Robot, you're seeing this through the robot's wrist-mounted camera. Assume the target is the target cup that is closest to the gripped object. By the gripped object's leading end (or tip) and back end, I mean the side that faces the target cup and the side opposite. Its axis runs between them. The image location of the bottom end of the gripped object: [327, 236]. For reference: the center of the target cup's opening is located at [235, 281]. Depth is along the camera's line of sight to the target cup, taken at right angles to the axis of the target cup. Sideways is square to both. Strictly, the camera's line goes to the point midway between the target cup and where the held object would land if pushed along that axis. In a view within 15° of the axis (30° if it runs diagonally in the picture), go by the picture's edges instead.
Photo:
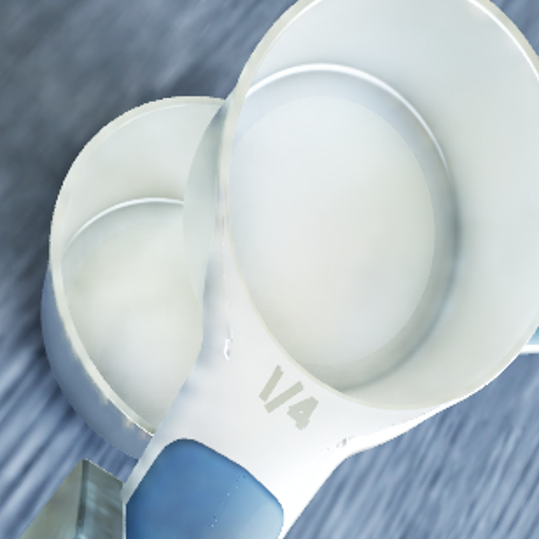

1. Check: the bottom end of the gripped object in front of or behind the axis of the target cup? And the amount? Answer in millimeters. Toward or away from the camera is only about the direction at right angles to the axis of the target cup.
15 mm behind
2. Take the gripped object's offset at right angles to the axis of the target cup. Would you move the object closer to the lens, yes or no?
Yes
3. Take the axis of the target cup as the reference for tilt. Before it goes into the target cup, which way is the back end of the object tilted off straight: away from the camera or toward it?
The back end is tilted 11° toward the camera.
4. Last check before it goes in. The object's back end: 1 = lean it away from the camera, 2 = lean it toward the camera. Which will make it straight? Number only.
1
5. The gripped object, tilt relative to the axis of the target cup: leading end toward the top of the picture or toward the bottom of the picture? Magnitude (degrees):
9 degrees up
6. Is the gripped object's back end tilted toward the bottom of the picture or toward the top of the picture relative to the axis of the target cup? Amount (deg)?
9 degrees down
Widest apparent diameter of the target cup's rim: 368 px
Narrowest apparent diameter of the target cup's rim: 304 px
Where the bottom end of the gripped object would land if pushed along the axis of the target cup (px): [303, 256]
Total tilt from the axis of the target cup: 15 degrees
